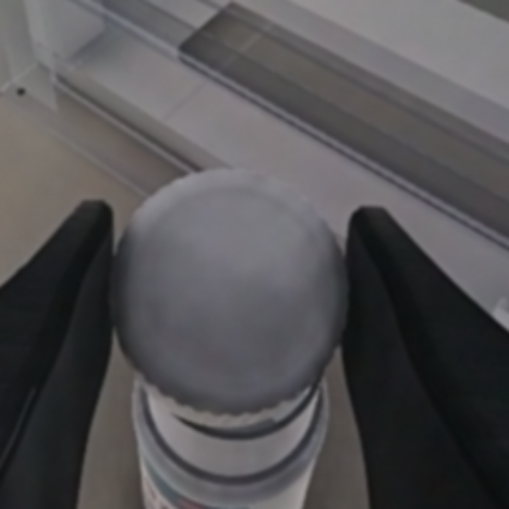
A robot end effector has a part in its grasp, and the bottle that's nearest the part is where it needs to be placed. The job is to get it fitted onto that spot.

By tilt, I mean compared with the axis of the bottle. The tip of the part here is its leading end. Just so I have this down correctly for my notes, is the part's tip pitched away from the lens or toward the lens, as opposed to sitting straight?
Away
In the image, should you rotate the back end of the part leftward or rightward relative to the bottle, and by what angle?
Leftward, 2°
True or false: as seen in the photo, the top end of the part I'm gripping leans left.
False
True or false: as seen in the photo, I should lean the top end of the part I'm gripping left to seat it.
True
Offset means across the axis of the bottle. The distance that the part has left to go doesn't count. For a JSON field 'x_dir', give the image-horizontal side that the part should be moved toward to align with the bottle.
right
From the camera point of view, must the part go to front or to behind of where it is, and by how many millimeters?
To front, 3 mm
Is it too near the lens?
No
